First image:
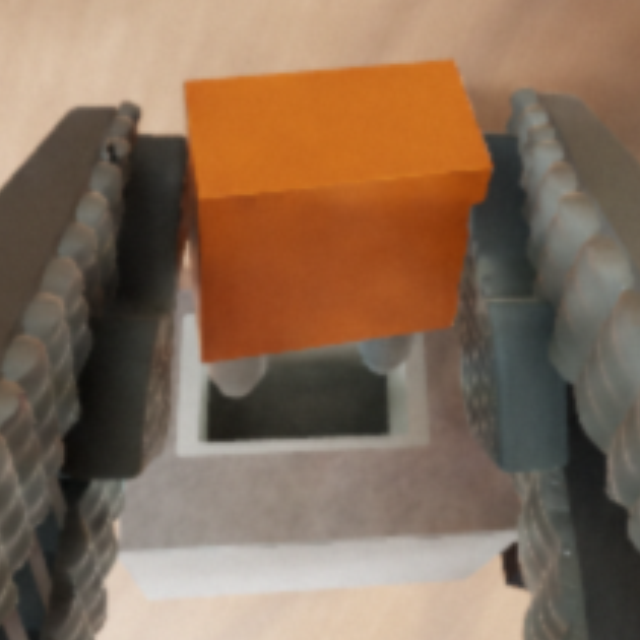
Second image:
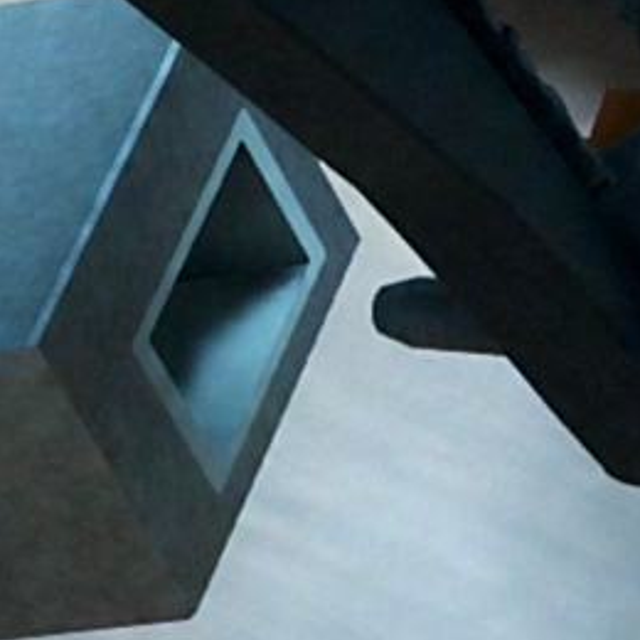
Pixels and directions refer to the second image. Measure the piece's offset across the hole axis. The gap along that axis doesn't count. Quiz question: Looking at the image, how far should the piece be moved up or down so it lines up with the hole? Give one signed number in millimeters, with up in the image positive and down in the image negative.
-3.0 mm
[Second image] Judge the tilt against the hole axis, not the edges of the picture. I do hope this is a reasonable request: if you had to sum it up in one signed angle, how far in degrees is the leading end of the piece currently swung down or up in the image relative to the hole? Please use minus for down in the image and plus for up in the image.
+12.0°
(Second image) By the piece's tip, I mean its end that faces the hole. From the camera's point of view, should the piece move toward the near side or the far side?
Toward the far side.
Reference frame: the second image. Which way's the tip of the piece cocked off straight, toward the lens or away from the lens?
Toward
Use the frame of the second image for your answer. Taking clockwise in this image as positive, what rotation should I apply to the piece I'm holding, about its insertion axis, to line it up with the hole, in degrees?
+8.0°
